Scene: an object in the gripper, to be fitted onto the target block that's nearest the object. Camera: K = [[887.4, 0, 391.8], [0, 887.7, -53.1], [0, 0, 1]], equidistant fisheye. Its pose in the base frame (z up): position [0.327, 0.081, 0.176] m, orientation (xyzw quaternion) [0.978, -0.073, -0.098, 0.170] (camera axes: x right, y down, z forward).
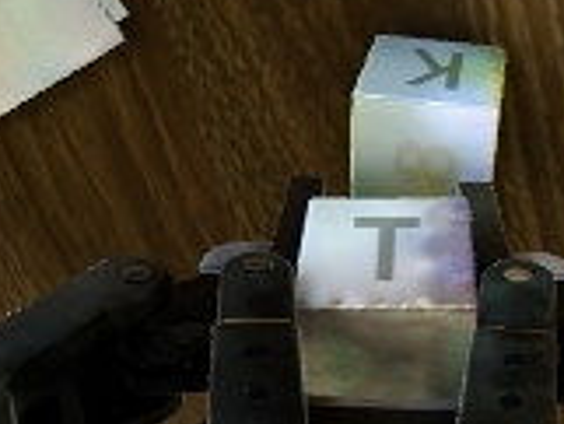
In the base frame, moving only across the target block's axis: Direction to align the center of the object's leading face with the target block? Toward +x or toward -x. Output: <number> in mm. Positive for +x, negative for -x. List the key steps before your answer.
Move to the right ≈ 1.3 mm, along [0.93, -0.36, 0.00]
Move away from the viewer ≈ -9.7 mm, along [-0.36, -0.93, 0.00]
x: 1.3 × 0.93 + -9.7 × -0.36 = 4.7 mm
Answer: 4.7
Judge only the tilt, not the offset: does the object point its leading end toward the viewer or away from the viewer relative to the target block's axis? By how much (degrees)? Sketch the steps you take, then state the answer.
Leading end at (389, 257)
30 mm back along its center line: (384, 368)
If it were straight, that would be at (359, 370)
The difference has a component of 6.3 px toward the viewer
At about 3.85 px/mm, that's 6.3 / 3.85 = 1.6 mm
Its rear end leans asin(1.6 / 30) = 3° that way, so its leading end points away from the viewer
Answer: 3 degrees away
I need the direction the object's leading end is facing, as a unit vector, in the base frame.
[-0.14, 0.00, -0.99]
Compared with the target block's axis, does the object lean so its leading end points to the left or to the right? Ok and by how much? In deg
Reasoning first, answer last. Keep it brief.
Leading end at (389, 257)
30 mm back along its center line: (384, 368)
If it were straight, that would be at (359, 370)
The difference has a component of 24.0 px to the right
At about 6.05 px/mm, that's 24.0 / 6.05 = 4.0 mm
Its rear end leans asin(4.0 / 30) = 8° that way, so its leading end points to the left
Answer: 8 degrees left
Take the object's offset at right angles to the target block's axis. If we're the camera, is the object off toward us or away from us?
away from us
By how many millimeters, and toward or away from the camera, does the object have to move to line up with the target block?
9.7 mm toward the camera.
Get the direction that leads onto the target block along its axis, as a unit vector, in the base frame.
[0.00, 0.00, -1.00]
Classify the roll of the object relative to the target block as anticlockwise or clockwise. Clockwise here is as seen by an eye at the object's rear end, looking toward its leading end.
anticlockwise
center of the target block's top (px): (421, 163)
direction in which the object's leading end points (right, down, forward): [0.03, -0.33, 0.95]
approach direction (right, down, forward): [0.17, -0.35, 0.92]
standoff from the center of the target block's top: 19.8 mm
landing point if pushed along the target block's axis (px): (405, 197)
